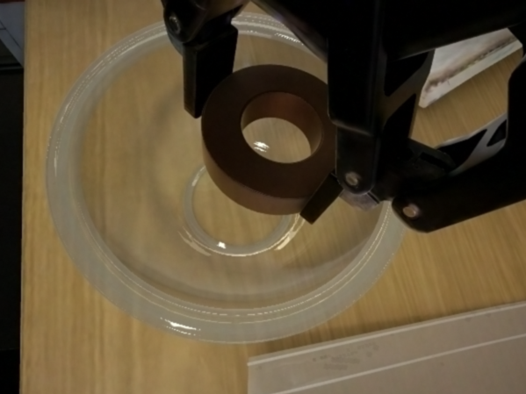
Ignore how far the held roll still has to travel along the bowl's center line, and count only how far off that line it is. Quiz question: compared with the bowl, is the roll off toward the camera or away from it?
Toward it
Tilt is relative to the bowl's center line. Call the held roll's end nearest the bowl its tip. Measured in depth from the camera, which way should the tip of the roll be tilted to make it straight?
Away from the camera
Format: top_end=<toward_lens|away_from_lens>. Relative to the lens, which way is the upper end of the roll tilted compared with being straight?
top_end=away_from_lens
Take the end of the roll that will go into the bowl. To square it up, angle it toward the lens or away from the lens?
Away from the lens
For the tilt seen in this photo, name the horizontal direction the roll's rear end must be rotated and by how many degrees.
Left, 3°
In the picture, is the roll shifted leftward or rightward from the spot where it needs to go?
It's shifted rightward.
